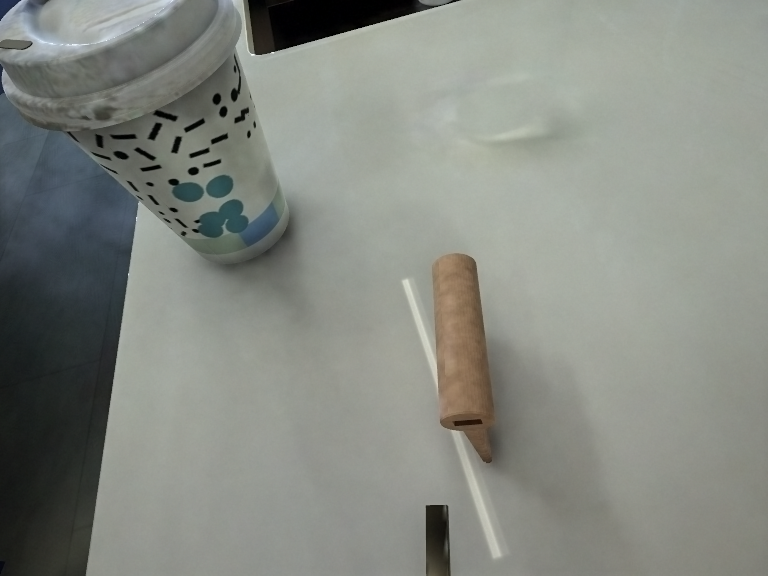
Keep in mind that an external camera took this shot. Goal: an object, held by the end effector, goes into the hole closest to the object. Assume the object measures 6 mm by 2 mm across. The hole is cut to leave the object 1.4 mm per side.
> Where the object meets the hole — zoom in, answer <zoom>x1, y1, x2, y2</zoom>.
<zoom>340, 360, 540, 560</zoom>
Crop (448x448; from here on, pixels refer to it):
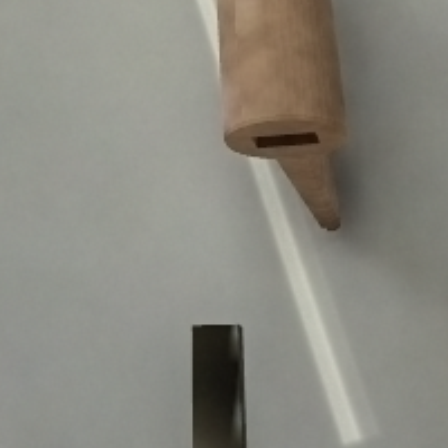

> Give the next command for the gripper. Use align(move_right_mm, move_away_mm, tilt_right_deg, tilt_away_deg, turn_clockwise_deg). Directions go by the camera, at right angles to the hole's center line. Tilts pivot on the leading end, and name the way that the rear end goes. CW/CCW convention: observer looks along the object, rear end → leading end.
align(10.3, 2.5, 1, 2, 1)
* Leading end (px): [217, 326]
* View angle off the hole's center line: 72°
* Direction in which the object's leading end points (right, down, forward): [0.05, -0.80, 0.60]
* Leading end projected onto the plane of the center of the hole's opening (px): [209, 136]
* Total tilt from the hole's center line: 2°
